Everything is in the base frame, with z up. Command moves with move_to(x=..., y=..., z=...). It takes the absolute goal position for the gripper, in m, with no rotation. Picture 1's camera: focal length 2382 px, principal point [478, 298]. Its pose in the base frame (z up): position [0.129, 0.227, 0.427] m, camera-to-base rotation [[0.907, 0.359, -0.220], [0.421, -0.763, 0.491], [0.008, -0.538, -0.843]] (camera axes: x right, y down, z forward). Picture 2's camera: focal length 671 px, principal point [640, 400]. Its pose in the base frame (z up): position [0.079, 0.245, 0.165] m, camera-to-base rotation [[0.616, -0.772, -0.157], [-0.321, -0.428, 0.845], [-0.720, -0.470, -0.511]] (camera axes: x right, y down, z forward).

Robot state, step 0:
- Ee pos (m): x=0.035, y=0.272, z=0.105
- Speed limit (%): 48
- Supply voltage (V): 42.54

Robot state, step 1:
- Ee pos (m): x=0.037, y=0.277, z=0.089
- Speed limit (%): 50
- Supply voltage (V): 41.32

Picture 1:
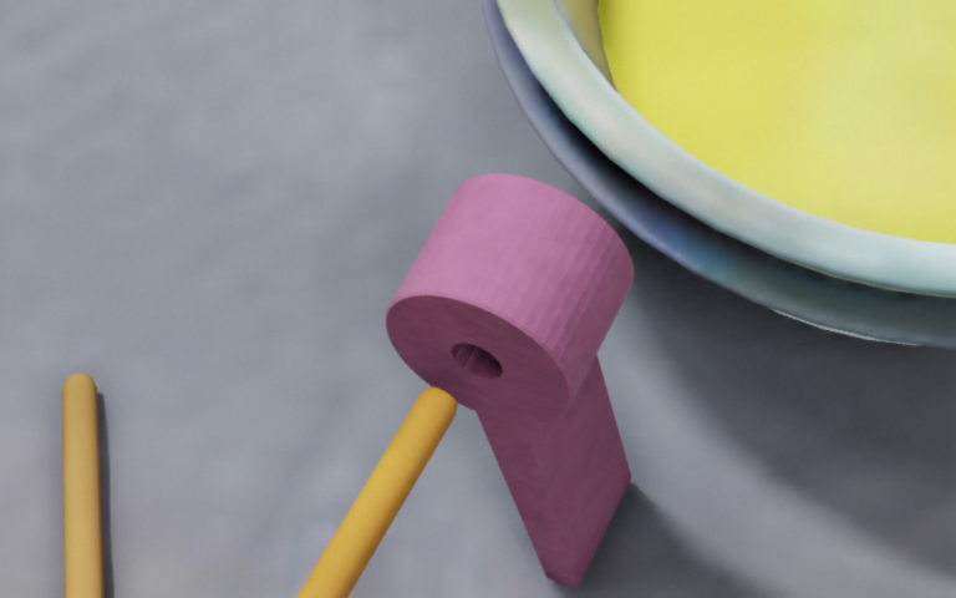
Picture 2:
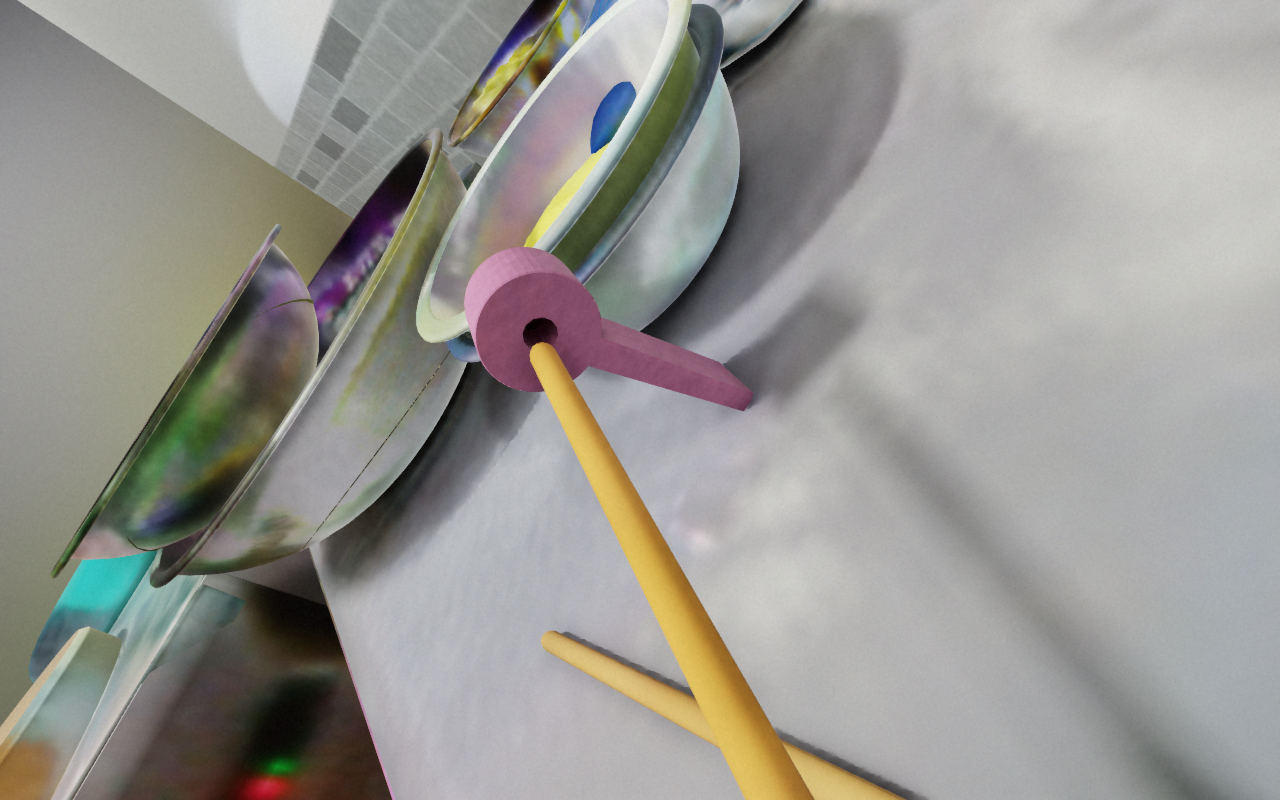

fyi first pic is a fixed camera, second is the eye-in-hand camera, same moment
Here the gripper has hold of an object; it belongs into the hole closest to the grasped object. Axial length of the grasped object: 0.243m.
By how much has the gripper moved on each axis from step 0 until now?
x=0.002, y=0.005, z=-0.016
